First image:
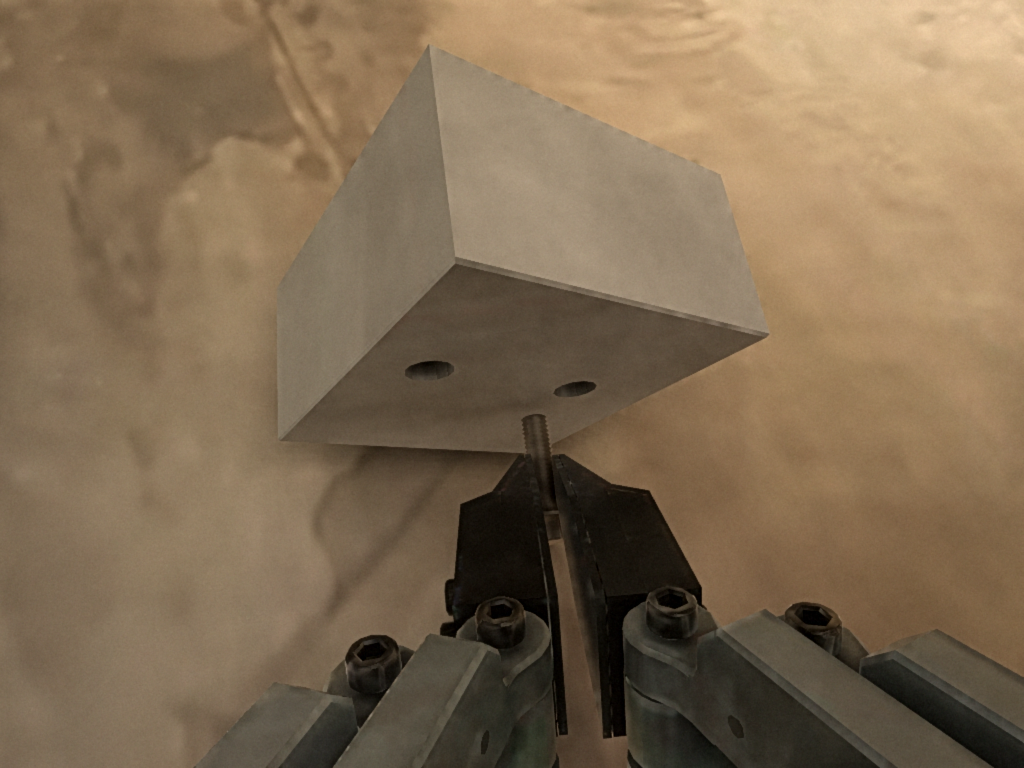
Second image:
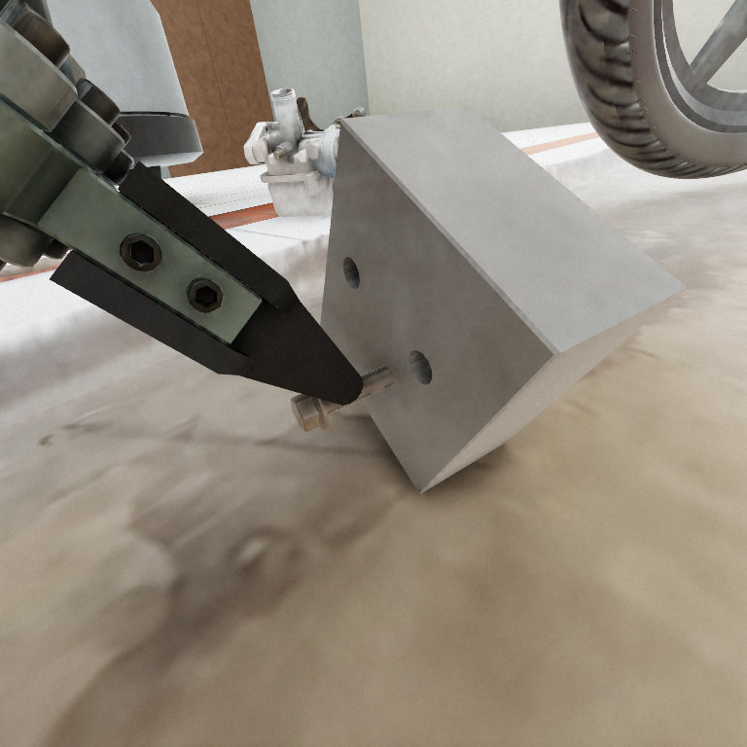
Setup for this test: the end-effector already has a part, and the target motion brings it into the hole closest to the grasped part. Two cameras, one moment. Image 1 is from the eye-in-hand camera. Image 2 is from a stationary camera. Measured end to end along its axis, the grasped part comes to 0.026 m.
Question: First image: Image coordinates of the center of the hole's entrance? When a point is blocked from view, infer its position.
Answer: (574, 389)
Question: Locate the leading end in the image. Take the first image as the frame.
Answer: (533, 417)
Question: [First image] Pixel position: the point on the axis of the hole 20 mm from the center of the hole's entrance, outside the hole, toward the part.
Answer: (592, 482)
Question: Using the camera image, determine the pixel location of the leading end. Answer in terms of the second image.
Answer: (389, 375)
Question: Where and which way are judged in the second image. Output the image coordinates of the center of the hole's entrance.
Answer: (420, 367)
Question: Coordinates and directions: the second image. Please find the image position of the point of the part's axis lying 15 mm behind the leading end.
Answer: (339, 396)
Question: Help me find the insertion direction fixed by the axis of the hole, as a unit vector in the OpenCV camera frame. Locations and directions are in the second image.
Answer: [0.84, -0.35, 0.41]
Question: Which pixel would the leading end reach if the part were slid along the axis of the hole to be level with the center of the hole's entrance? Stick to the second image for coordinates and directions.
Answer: (400, 370)
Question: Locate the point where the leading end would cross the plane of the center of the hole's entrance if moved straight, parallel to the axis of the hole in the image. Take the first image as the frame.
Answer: (531, 401)
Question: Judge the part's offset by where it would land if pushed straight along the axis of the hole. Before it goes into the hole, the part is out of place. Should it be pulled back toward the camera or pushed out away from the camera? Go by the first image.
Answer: Pulled back
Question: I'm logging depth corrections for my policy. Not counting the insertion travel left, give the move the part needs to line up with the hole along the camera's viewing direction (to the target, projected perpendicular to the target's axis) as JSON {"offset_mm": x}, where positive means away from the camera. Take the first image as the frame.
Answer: {"offset_mm": -3.0}
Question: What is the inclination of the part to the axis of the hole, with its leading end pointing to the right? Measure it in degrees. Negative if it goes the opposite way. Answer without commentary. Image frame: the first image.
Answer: +0.7
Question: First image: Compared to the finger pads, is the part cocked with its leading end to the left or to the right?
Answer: left
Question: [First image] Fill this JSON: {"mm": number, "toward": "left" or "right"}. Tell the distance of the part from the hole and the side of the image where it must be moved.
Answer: {"mm": 9.6, "toward": "right"}
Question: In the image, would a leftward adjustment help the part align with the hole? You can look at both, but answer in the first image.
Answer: No
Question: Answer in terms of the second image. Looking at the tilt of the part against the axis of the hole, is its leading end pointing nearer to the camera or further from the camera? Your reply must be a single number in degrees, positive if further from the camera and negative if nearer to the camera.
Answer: -0.8
